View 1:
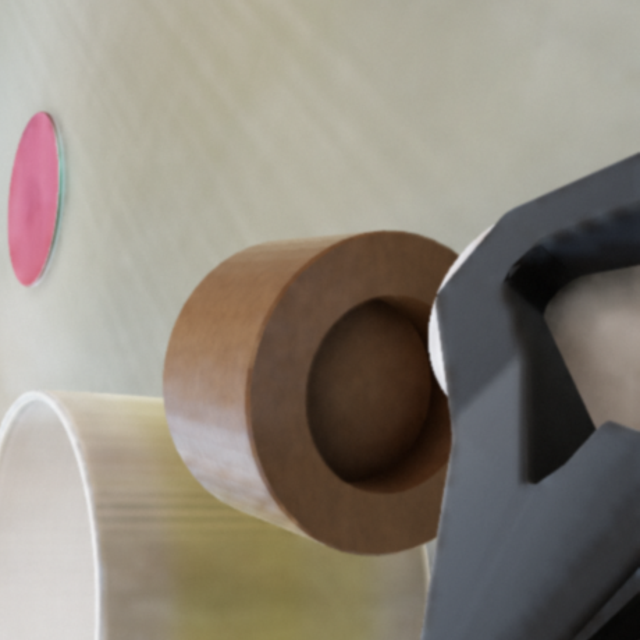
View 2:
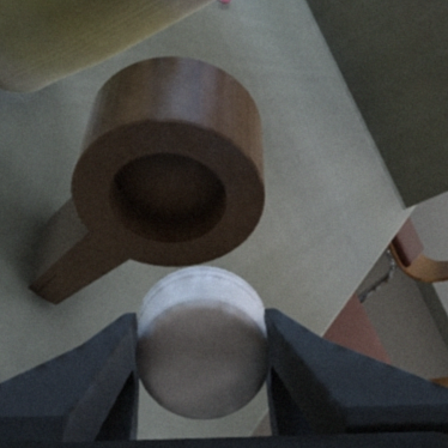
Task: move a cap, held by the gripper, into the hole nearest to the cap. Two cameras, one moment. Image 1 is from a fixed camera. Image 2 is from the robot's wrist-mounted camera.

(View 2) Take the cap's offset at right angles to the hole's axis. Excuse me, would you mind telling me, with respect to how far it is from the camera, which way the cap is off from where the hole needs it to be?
Too far from the camera
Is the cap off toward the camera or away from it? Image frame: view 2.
away
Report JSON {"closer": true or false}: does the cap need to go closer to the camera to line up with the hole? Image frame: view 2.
{"closer": true}
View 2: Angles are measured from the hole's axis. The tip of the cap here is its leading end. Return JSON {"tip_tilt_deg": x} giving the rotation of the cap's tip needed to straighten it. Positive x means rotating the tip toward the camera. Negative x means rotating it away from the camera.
{"tip_tilt_deg": 26}
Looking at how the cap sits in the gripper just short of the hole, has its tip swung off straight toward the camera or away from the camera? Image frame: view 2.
Its tip has swung 26° away from the camera.
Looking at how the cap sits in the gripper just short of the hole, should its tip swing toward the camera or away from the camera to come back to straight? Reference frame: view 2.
Its tip should swing 26° toward the camera.
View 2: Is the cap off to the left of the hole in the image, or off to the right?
It's off to the right.
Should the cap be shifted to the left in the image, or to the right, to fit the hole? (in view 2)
It should be shifted to the left.
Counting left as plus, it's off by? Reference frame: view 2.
-11 mm
